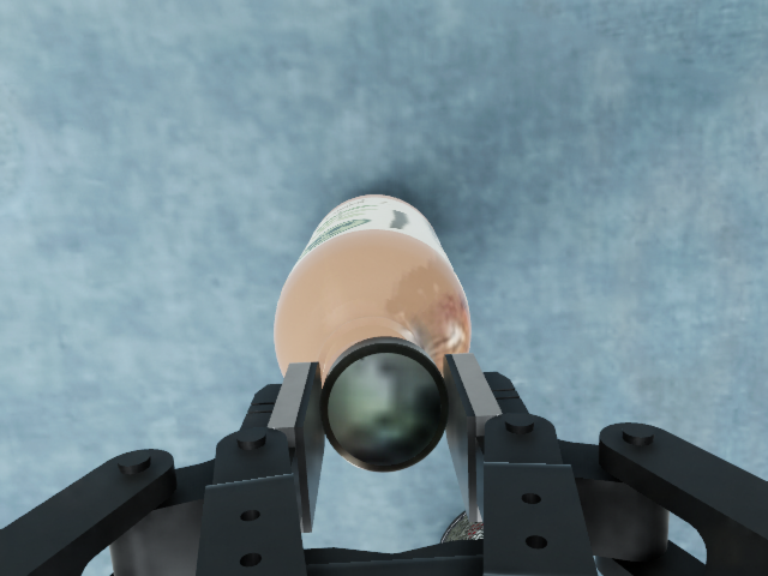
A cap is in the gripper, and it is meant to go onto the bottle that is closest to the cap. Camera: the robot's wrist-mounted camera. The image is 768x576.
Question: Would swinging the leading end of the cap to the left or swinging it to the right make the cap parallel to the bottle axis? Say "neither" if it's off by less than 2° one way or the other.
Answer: neither
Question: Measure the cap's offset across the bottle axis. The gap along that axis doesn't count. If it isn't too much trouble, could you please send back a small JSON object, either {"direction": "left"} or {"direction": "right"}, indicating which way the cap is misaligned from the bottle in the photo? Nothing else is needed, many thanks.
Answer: {"direction": "right"}
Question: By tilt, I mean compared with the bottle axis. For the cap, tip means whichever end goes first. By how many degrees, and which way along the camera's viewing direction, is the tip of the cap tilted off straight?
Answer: 11° away from the camera
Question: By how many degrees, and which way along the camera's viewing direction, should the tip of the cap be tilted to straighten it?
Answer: 11° toward the camera
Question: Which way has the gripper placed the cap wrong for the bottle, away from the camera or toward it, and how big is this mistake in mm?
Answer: Toward the camera, 0.7 mm.
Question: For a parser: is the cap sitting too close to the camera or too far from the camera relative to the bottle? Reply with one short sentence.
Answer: It is too close to the camera.
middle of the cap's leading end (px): [383, 395]
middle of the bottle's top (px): [371, 386]
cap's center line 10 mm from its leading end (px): [383, 404]
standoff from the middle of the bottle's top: 8.0 mm
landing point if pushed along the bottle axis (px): [383, 383]
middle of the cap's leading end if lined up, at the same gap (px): [371, 398]
